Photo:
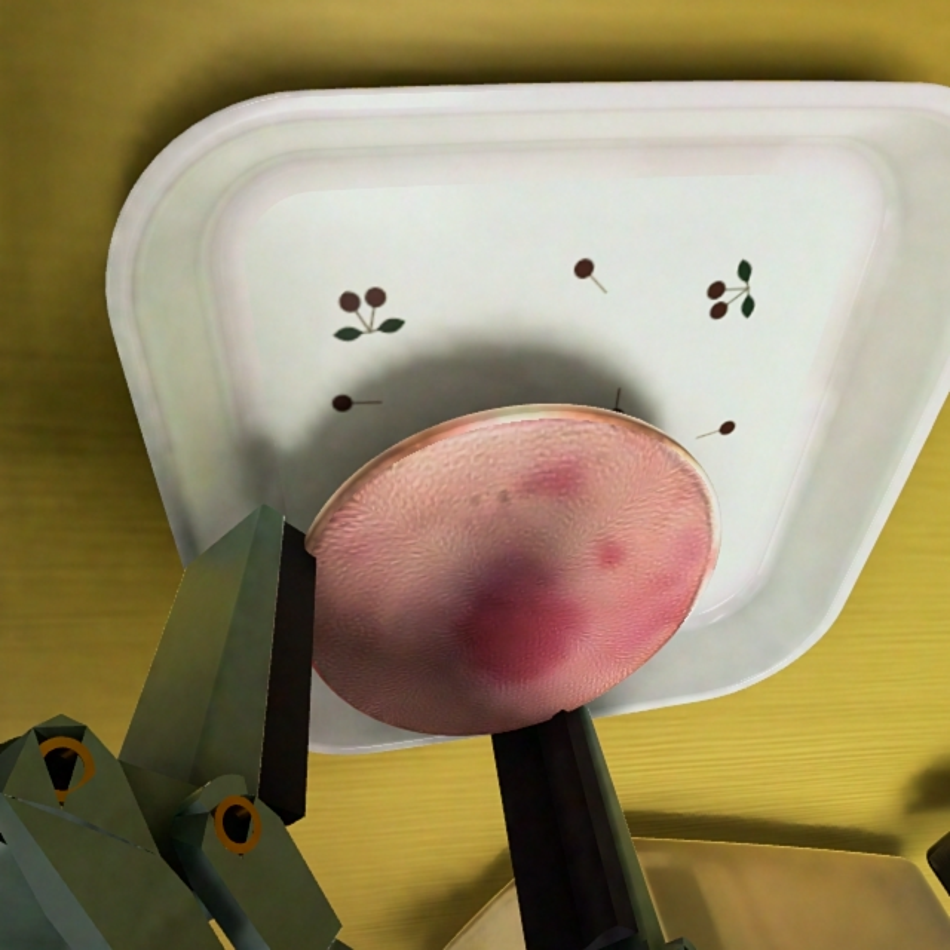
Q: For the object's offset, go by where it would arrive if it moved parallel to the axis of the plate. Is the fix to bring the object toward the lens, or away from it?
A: Toward the lens, 7.8 mm.
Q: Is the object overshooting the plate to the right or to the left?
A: left
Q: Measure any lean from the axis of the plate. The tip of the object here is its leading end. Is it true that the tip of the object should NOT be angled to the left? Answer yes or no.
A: yes
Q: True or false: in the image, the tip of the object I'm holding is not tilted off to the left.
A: False
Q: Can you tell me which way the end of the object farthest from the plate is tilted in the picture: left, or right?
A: Right
